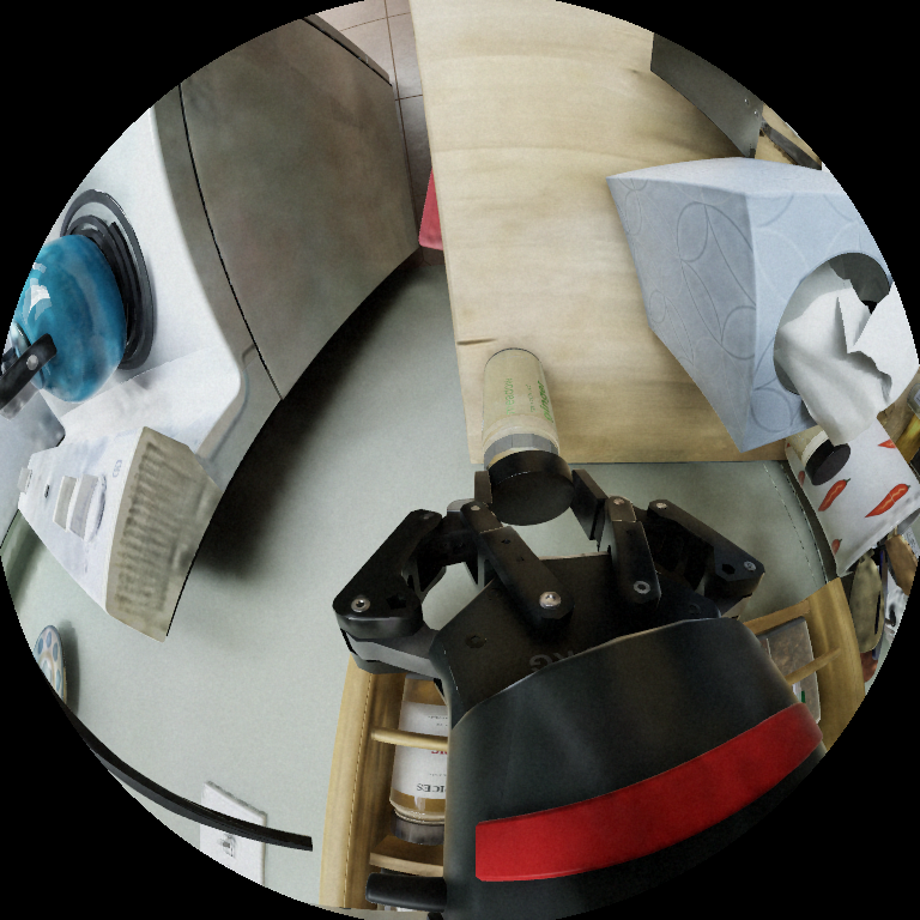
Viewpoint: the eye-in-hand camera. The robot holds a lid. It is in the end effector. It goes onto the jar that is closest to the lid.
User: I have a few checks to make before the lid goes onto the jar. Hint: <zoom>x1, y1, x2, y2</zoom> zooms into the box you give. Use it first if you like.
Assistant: <zoom>420, 390, 580, 550</zoom>
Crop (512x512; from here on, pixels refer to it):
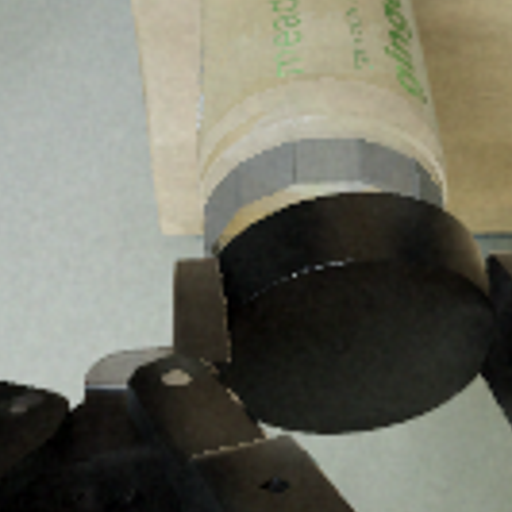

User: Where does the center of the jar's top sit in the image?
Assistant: [327, 262]

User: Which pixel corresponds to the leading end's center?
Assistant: [344, 291]

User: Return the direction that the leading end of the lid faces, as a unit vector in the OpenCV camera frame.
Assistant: [0.01, -0.72, 0.69]

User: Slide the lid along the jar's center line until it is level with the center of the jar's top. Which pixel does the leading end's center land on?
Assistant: [343, 272]

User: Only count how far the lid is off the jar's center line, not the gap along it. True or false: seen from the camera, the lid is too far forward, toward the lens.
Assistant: False

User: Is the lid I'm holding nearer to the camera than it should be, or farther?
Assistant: It's farther than it should be.

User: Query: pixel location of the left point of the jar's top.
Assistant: [204, 270]

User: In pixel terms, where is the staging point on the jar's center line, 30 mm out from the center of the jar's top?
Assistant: [334, 411]

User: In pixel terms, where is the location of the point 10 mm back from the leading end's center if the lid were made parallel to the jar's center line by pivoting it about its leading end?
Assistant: [347, 339]

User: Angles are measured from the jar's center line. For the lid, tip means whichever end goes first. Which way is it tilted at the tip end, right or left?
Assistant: left

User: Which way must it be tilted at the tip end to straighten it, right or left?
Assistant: right

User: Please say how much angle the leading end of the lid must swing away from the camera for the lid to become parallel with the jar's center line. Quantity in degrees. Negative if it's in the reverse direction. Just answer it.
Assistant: -1

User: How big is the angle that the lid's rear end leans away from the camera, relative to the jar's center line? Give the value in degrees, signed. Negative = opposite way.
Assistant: -1

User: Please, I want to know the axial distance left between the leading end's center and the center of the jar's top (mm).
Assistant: 4.2 mm
